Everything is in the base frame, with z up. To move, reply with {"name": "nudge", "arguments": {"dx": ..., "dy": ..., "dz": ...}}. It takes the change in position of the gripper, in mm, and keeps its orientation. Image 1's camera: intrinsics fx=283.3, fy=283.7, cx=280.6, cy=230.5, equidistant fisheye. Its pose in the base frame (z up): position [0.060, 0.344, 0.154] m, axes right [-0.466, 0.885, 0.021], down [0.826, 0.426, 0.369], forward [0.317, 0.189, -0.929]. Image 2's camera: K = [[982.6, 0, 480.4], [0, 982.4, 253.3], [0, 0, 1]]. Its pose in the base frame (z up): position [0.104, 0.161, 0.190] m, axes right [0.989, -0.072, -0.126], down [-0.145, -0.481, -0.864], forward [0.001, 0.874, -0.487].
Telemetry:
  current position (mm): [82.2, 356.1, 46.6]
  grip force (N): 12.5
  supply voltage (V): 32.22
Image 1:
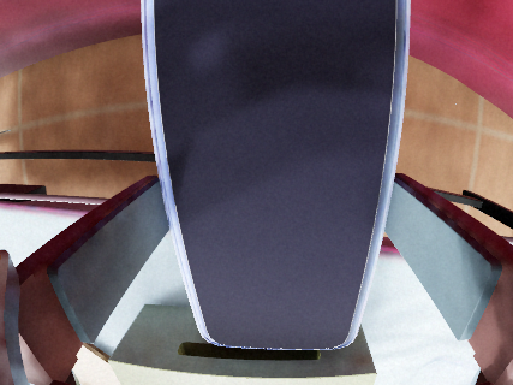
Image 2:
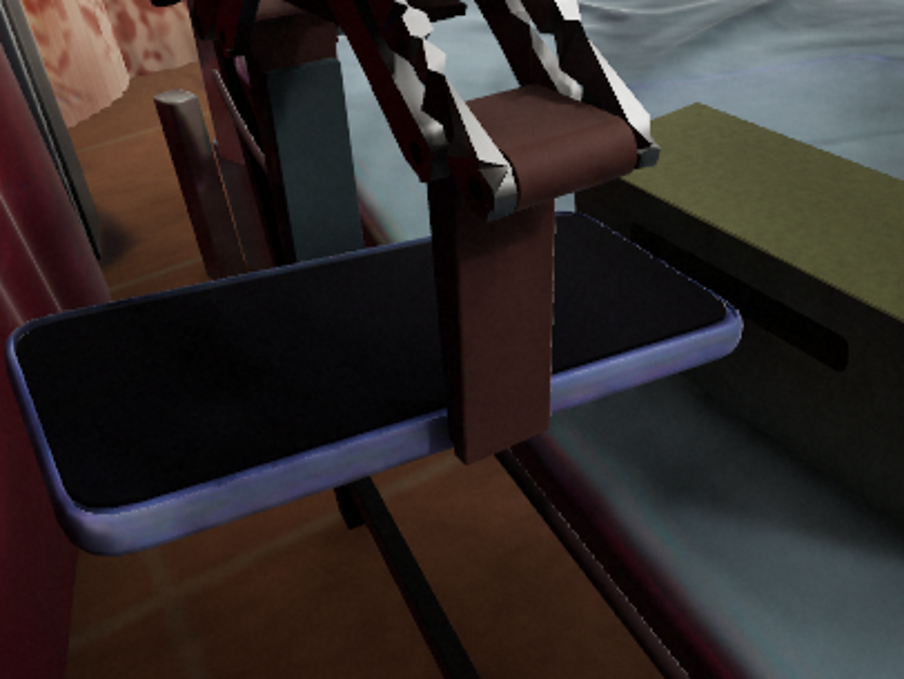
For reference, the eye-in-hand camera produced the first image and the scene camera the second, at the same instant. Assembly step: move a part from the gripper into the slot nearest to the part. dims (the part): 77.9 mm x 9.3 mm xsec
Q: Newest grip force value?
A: 12.5 N
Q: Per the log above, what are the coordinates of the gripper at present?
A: [82.2, 356.1, 46.6]
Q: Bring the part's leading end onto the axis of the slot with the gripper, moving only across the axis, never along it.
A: {"name": "nudge", "arguments": {"dx": 8.1, "dy": -14.9, "dz": -3.6}}
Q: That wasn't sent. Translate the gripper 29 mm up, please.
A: {"name": "nudge", "arguments": {"dx": 0.0, "dy": 0.0, "dz": 29.0}}
